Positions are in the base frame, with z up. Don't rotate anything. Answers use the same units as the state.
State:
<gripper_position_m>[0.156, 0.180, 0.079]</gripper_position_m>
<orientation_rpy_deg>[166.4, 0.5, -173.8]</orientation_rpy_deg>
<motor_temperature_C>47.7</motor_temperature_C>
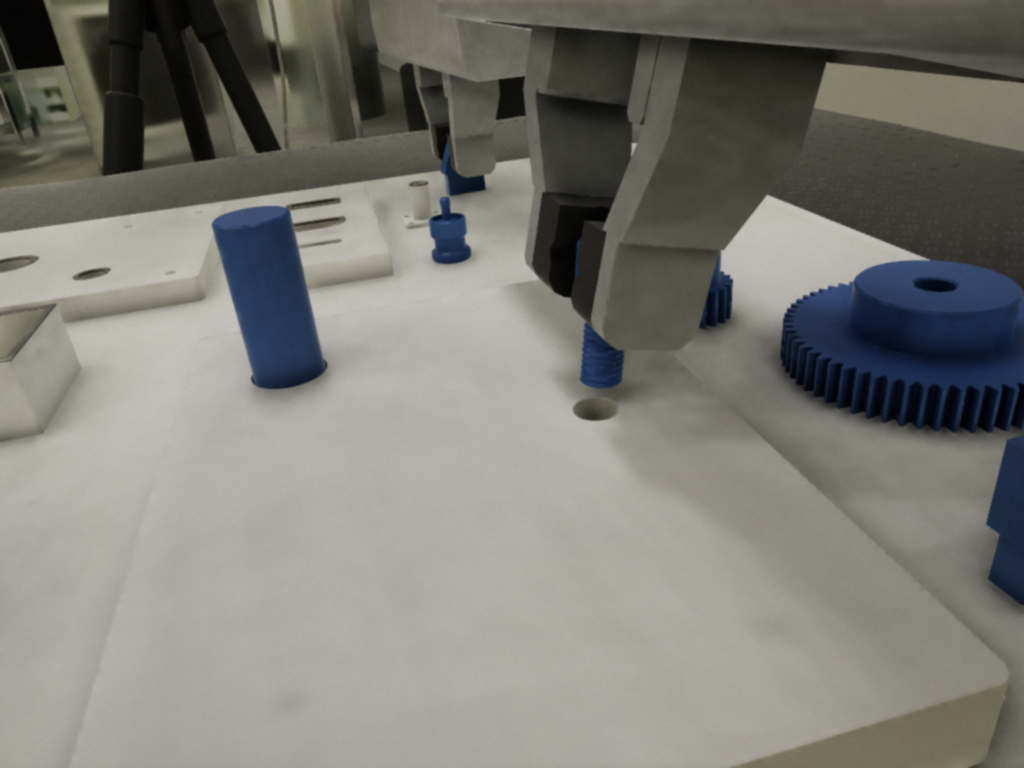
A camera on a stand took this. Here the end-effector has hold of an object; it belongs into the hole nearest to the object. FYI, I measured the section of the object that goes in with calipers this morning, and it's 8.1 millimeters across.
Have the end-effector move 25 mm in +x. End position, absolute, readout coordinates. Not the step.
[0.181, 0.180, 0.079]
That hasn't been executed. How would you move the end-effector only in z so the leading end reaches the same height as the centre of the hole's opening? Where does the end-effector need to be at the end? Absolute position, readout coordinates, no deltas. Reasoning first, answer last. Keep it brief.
Now at [0.156, 0.180, 0.079]
Move by [0.000, 0.000, -0.004]
x: 0.156 + 0.000 = 0.156
y: 0.180 + 0.000 = 0.180
z: 0.079 - 0.004 = 0.075
So: [0.156, 0.180, 0.075]
